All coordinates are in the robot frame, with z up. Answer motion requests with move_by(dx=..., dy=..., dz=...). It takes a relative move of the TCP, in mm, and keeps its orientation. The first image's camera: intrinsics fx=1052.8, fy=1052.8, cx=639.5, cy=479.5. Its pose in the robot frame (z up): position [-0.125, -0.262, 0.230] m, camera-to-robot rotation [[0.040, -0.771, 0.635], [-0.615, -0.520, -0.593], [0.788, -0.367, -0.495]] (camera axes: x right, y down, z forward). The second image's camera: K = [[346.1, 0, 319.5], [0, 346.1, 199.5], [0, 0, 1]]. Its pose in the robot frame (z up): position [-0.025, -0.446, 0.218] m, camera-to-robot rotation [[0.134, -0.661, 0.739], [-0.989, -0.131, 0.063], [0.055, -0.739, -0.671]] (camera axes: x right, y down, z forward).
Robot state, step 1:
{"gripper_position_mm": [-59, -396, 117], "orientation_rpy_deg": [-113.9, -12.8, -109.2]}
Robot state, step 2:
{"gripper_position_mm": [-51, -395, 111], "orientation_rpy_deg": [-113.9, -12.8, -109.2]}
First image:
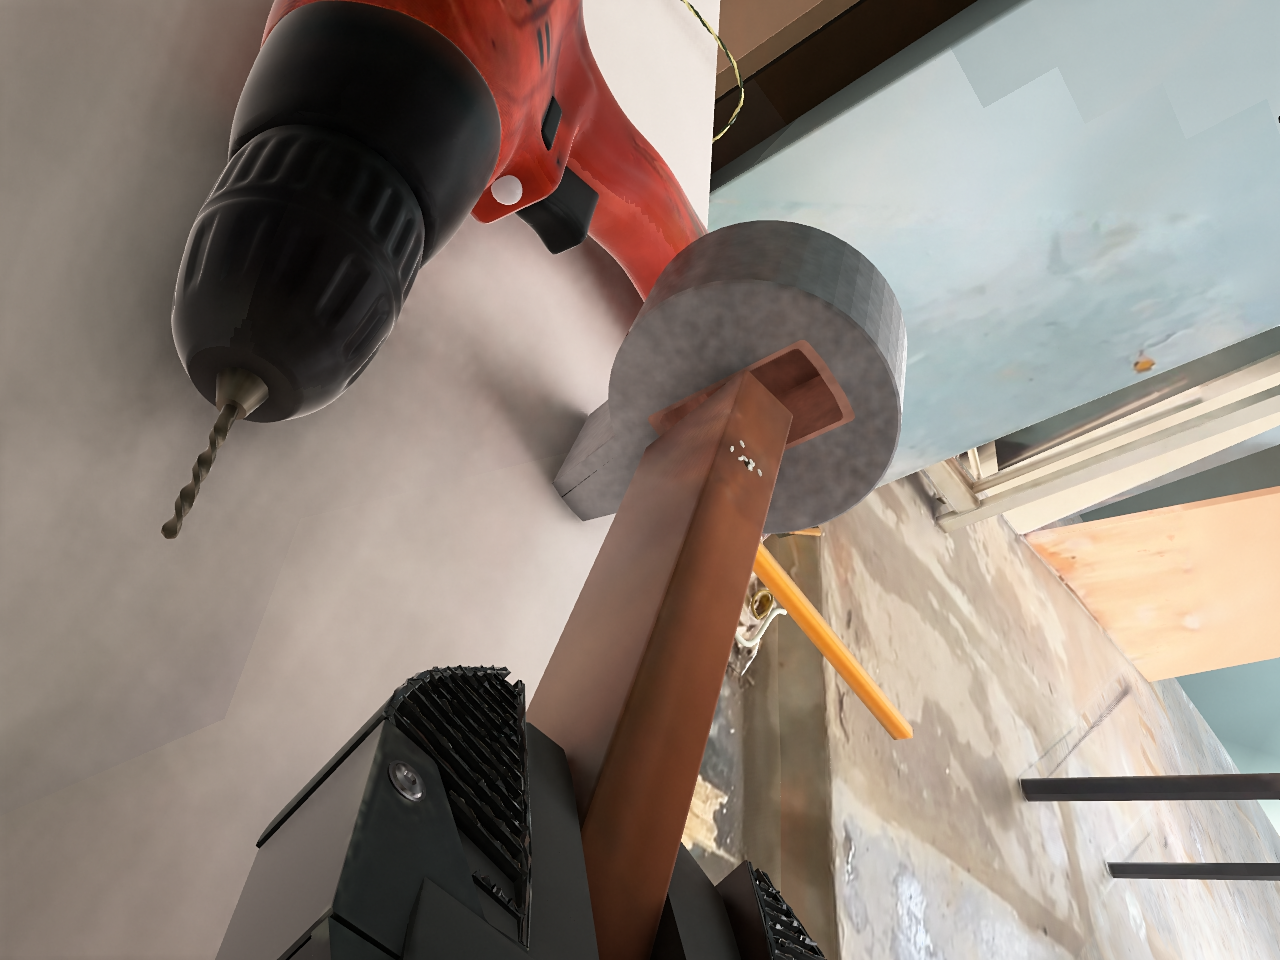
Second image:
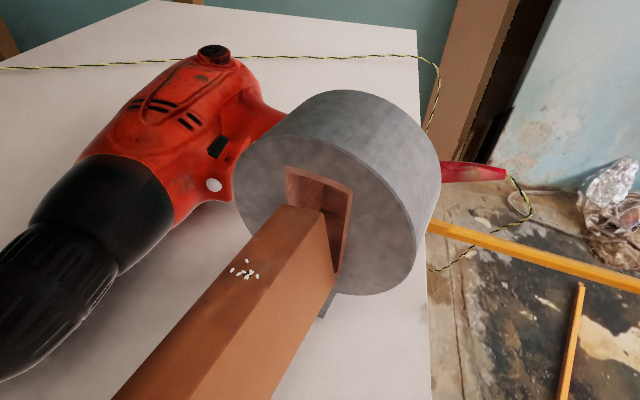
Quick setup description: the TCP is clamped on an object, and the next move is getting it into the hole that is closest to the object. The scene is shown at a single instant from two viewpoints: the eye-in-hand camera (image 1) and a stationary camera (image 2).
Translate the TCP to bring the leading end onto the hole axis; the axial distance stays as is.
move_by(dx=0, dy=-1, dz=10)
